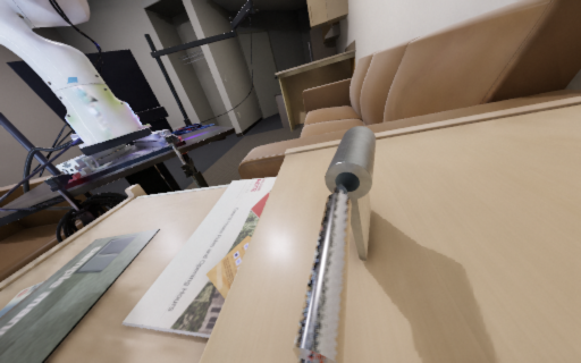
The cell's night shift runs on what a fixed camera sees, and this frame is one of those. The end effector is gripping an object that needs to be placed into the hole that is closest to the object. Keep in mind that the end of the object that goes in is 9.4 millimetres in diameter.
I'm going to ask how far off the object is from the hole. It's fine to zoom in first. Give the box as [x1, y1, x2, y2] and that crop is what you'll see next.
[280, 140, 400, 260]
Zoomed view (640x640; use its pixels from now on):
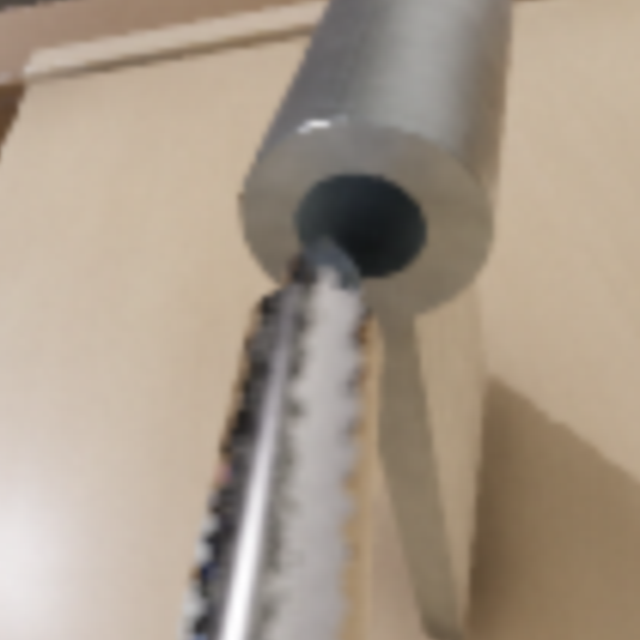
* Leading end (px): [325, 243]
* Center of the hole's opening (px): [358, 227]
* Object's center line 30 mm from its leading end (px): [284, 536]
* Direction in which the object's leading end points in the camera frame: [0.31, -0.54, 0.78]
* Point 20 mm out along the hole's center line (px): [314, 385]
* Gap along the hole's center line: 4.9 mm
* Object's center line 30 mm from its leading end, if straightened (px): [232, 534]
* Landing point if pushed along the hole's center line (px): [336, 211]
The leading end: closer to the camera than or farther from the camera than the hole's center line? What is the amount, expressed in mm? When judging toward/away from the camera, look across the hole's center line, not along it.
Closer, 1.1 mm
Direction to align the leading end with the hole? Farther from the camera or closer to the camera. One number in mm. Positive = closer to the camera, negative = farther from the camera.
-1.1
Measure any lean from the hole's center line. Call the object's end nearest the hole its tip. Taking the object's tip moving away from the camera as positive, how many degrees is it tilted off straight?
3°
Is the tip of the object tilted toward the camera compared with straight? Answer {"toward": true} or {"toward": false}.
{"toward": false}
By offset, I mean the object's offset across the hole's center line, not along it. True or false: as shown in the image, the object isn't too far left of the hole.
False
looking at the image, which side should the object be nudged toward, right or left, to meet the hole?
right
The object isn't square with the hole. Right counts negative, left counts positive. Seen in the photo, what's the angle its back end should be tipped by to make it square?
5°
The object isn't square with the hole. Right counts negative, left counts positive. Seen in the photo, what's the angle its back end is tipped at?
-5°
